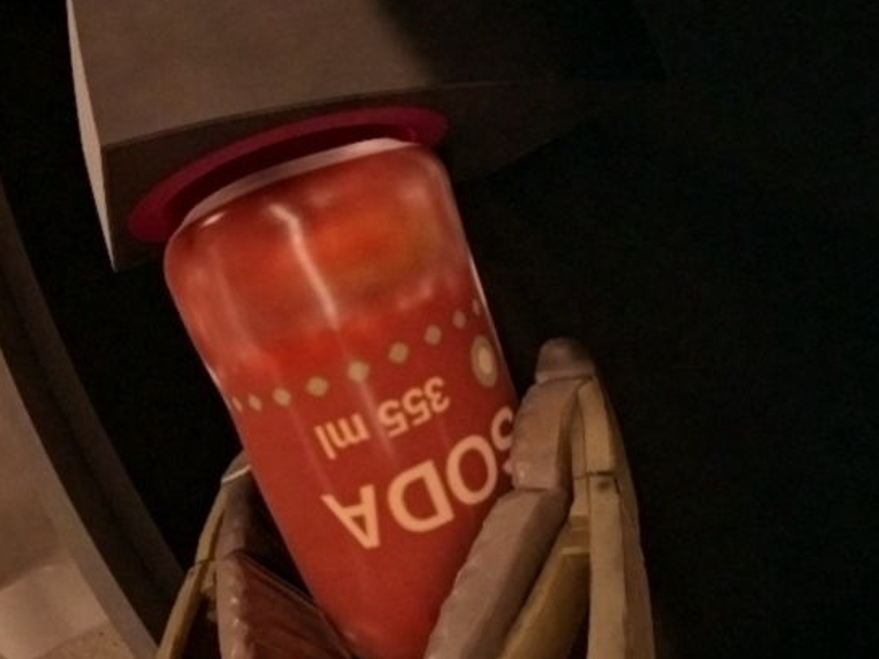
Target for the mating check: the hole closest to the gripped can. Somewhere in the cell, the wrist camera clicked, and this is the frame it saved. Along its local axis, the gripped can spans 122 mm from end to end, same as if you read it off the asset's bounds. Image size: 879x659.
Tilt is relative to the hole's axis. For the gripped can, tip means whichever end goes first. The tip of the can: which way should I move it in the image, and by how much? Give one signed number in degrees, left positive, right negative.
-3°
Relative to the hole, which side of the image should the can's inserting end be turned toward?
Right
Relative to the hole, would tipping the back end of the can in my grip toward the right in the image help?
No
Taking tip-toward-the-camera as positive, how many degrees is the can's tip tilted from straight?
4 degrees
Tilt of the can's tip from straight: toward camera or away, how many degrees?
Toward, 4°
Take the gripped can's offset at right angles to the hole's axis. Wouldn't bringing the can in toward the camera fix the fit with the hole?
No
